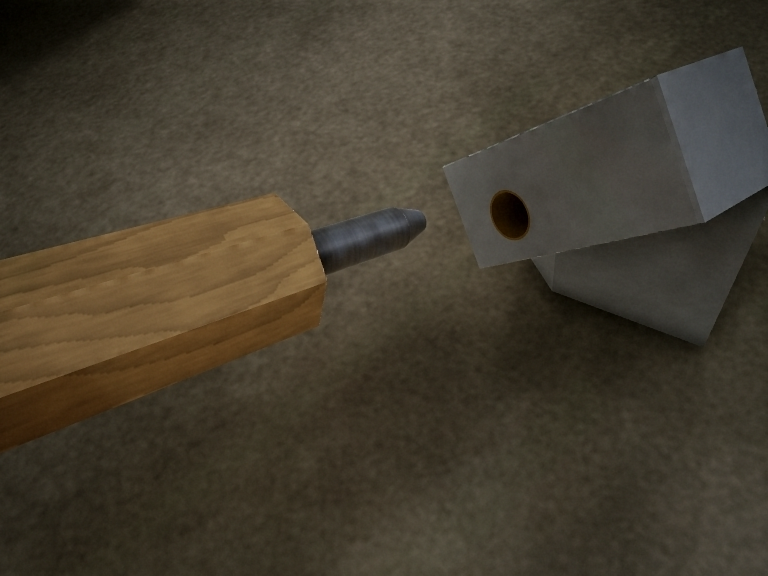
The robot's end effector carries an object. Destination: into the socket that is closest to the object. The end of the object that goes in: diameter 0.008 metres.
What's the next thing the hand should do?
Swing the object's back end 3 deg toward the bottom of the picture and 4 deg away from the viewer, pivoting on its leading end. Move the object 6.1 mm toward the bottom of the picture and 2.0 mm away from the viewer. Then guide it straight in.
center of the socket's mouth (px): [509, 215]
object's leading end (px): [419, 220]
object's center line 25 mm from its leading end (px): [311, 255]
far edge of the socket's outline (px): [494, 221]
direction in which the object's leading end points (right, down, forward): [0.75, -0.29, 0.59]
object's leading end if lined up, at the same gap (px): [426, 252]
